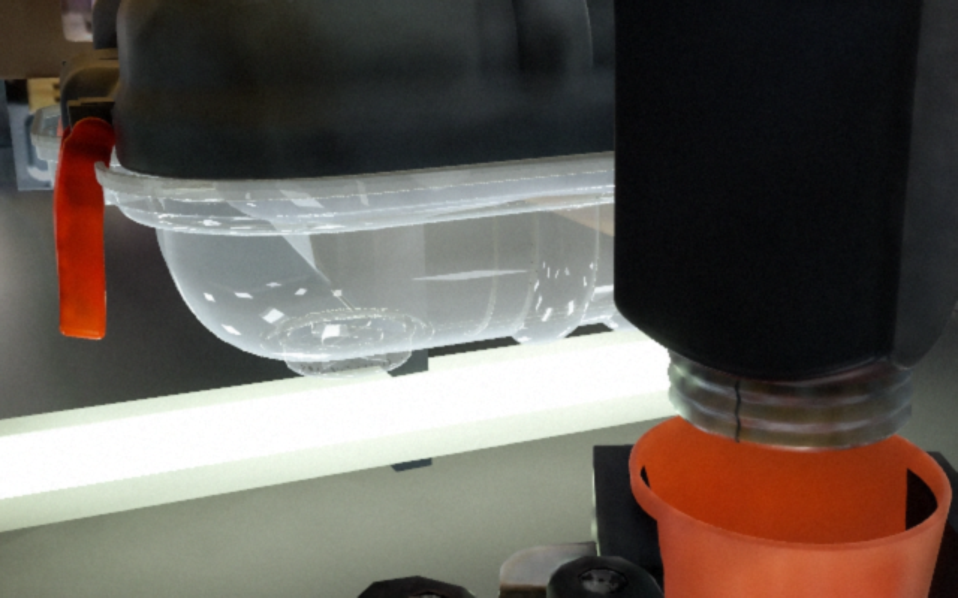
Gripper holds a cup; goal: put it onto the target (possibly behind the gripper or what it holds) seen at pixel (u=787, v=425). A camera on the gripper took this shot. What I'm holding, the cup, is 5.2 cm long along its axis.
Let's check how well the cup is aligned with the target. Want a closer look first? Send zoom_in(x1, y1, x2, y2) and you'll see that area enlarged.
zoom_in(468, 108, 958, 598)
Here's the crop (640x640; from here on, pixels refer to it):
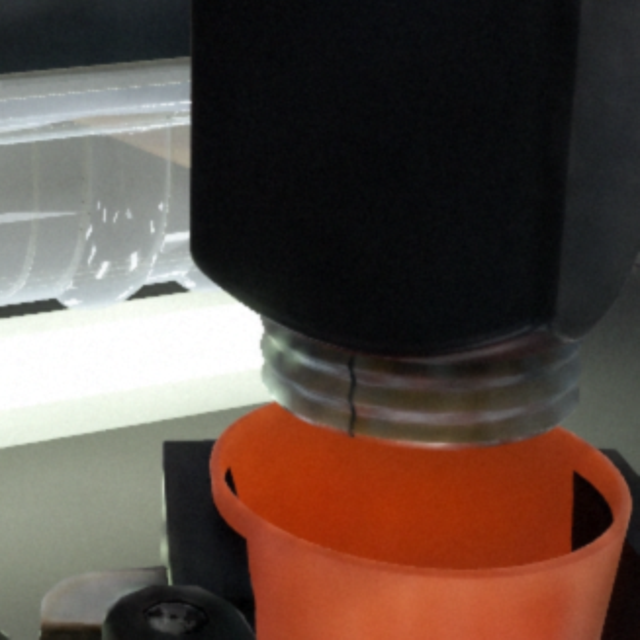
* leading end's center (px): (414, 464)
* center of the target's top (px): (417, 415)
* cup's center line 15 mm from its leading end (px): (406, 596)
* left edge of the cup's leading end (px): (209, 444)
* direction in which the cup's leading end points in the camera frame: [-0.03, -0.95, -0.30]
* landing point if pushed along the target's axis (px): (416, 427)
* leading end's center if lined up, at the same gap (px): (415, 452)
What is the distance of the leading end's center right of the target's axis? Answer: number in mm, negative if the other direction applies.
0
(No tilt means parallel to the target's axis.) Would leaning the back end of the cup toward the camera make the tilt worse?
No
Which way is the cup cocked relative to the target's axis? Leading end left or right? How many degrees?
right, 1°
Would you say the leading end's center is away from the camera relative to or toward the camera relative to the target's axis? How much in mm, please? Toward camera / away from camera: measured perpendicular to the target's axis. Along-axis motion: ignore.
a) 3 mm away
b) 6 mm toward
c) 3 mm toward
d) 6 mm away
c
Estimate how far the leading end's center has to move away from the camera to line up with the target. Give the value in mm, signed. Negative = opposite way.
+3
